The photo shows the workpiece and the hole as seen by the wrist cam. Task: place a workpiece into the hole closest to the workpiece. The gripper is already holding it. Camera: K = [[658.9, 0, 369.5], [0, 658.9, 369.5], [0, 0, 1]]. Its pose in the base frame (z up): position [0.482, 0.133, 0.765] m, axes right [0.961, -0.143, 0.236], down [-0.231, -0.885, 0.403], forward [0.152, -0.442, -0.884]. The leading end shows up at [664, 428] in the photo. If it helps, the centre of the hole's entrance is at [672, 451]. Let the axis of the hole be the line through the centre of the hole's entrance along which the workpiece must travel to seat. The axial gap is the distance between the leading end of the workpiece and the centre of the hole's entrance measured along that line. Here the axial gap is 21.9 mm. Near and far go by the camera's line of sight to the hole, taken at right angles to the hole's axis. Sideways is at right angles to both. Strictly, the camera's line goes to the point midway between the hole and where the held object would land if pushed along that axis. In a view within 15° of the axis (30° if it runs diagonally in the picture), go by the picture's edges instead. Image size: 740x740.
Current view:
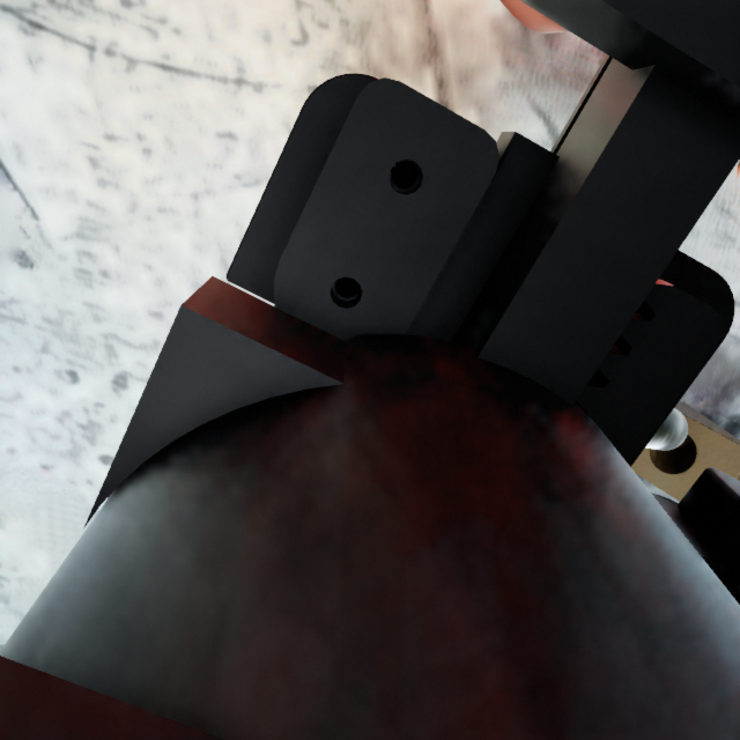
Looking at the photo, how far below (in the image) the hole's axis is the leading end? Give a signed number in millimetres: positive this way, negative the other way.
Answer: -8.7
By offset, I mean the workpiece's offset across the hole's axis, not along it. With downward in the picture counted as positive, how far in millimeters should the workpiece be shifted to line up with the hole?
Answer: +8.7 mm
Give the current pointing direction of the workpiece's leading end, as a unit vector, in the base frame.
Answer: [0.69, -0.55, -0.46]
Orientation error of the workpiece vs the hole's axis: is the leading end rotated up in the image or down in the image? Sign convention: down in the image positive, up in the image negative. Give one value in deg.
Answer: -4
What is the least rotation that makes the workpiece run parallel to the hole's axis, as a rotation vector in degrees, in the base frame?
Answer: [-5, -4, -3]
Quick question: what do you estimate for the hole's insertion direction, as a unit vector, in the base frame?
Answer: [0.69, -0.62, -0.36]
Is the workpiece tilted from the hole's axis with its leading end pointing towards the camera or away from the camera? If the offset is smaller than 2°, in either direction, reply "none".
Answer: away
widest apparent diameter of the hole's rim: 47 px
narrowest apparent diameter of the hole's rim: 45 px
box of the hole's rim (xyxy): [649, 429, 696, 474]
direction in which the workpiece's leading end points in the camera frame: [0.64, 0.14, 0.76]
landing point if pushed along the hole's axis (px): [679, 436]
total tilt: 7°
